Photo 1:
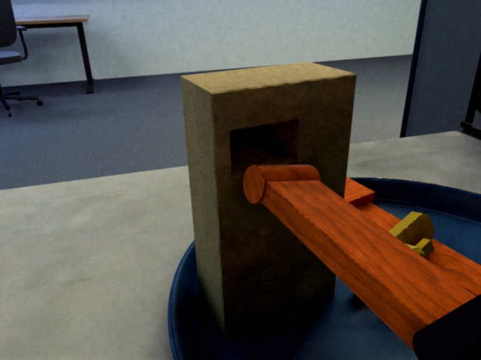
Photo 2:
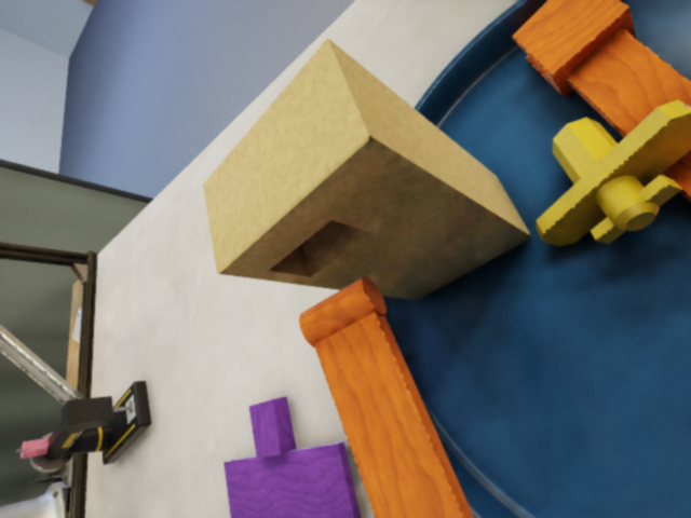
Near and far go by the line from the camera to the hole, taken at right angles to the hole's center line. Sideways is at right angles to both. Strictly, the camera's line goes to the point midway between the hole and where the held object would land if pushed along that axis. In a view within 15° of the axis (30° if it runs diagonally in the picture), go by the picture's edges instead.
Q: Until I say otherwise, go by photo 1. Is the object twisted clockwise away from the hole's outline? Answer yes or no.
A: Yes
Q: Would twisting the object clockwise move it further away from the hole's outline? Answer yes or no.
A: Yes
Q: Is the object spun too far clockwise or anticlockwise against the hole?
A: clockwise
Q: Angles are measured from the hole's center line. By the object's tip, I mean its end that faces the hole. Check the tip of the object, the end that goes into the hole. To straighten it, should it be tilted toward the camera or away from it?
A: Away from it
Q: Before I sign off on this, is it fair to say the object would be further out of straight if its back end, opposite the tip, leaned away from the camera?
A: Yes
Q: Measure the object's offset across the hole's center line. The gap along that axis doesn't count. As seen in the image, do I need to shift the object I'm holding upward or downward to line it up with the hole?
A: upward
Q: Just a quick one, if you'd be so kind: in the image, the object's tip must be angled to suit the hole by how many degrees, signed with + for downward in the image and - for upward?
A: +2°
